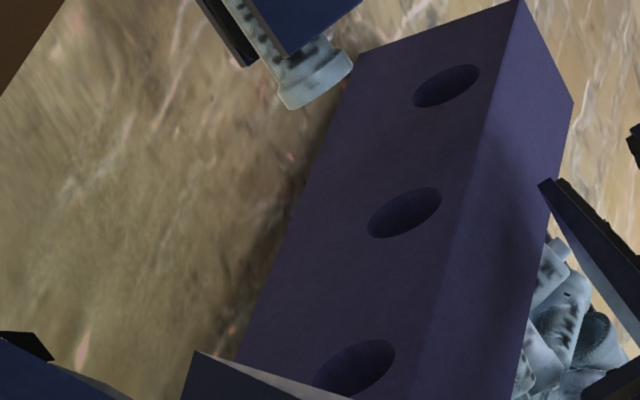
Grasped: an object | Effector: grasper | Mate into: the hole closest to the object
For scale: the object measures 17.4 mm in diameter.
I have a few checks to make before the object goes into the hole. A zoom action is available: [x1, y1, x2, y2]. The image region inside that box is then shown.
[210, 0, 530, 320]
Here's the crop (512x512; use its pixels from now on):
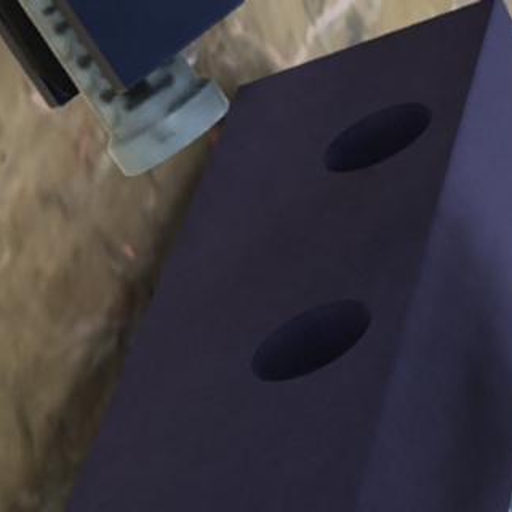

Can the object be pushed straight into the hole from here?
Not yet. Tilt the object's tail end 6.0 degrees right and 13.4 degrees to the near side, pivoting on its leading end. Move the object 2.9 mm right and 7.1 mm to the near side. Then guide it straight in.

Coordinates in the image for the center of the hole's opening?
[311, 340]

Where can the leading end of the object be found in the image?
[178, 141]

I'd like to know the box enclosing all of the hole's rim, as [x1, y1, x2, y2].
[250, 300, 371, 381]

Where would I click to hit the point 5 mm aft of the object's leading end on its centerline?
[157, 111]

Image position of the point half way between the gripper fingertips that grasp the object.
[38, 16]

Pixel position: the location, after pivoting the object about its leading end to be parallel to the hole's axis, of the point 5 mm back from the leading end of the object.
[162, 111]

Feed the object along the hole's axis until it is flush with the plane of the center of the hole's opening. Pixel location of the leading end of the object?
[282, 331]

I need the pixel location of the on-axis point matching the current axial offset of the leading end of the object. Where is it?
[206, 147]
